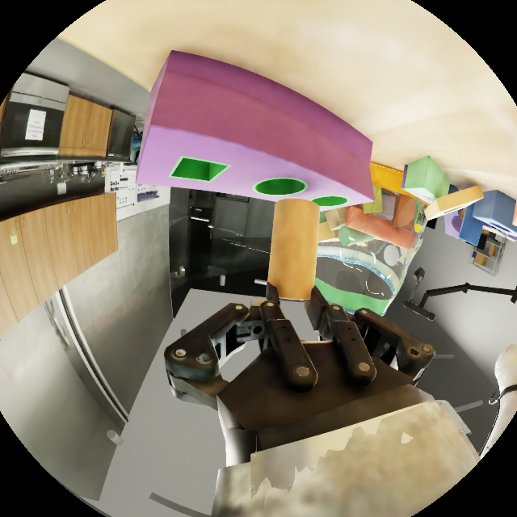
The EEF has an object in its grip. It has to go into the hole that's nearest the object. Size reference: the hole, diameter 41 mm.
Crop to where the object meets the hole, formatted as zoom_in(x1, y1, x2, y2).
zoom_in(210, 140, 380, 310)
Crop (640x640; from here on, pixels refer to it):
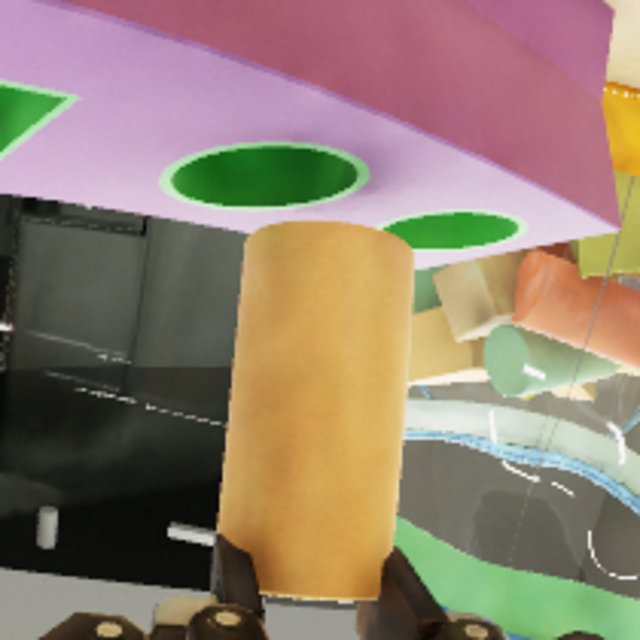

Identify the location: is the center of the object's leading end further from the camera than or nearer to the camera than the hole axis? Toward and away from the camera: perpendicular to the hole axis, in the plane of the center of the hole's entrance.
further

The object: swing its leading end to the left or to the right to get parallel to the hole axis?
left

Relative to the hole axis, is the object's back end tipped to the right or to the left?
left

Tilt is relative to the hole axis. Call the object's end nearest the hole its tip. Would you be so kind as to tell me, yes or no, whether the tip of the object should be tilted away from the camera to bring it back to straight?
No
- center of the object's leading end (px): [330, 246]
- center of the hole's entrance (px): [264, 180]
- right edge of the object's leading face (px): [415, 253]
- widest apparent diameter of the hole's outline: 186 px
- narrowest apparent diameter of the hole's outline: 61 px
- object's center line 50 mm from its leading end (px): [313, 470]
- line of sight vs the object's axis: 72.6°

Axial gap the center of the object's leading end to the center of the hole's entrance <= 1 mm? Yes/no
no
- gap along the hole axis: 14 mm
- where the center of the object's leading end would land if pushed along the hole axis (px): [326, 188]
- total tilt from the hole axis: 7.5°
